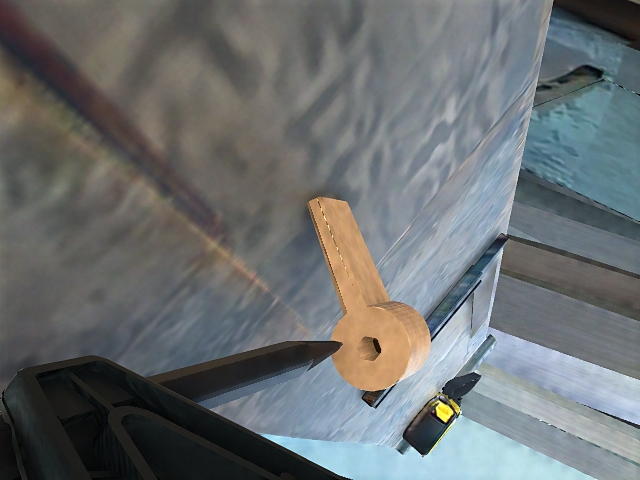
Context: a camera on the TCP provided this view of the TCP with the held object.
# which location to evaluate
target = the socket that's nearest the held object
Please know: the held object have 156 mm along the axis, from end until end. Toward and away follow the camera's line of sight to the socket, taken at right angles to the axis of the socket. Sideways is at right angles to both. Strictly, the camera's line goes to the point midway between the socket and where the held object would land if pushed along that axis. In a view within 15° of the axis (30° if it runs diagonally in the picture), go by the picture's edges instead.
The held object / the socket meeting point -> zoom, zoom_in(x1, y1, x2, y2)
zoom_in(280, 240, 420, 380)
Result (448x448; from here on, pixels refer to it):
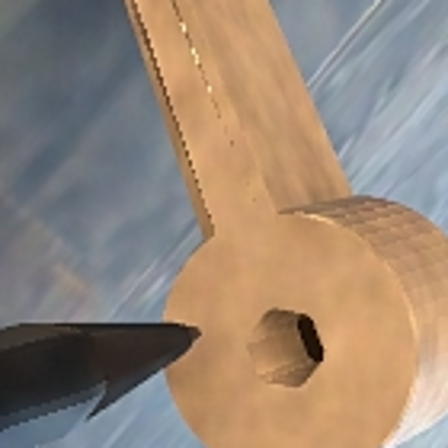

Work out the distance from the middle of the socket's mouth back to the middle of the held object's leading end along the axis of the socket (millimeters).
11.4 mm

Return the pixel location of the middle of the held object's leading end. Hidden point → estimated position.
[195, 333]

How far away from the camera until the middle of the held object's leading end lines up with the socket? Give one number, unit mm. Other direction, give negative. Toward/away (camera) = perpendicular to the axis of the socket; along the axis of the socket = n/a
-1.8

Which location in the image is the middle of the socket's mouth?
[285, 348]

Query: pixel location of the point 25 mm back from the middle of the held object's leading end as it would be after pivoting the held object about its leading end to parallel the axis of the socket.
[44, 380]

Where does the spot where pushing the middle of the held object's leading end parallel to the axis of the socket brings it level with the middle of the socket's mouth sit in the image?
[250, 315]

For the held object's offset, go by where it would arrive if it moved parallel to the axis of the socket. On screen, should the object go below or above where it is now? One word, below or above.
below

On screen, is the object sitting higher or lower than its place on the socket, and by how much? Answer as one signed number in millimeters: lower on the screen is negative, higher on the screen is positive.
+3.1 mm

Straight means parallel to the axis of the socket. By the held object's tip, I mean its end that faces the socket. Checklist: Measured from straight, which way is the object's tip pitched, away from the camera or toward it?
The tip is pitched 4° toward the camera.

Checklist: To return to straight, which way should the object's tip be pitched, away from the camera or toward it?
The tip should be pitched 4° away from the camera.
